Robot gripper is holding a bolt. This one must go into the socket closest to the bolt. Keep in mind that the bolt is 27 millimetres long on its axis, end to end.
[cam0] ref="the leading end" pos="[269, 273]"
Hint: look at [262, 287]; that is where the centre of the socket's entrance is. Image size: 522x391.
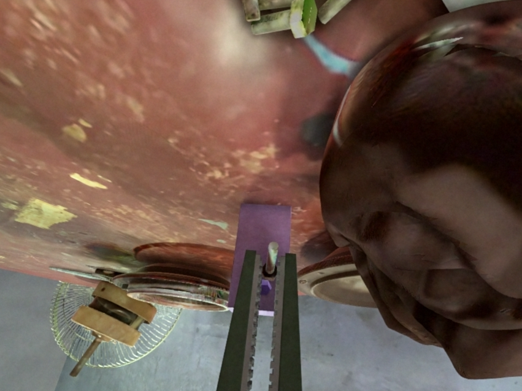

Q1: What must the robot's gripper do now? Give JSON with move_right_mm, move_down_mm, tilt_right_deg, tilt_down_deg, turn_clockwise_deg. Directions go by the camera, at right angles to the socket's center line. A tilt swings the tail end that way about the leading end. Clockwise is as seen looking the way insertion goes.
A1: {"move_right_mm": -4.0, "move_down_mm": 1.5, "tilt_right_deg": -3, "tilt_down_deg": 10, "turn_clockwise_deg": 0}
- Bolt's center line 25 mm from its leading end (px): [271, 247]
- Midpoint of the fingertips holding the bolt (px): [269, 267]
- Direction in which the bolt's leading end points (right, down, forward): [0.01, 0.57, 0.82]
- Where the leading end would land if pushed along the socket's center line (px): [269, 284]
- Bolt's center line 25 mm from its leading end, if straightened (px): [269, 257]
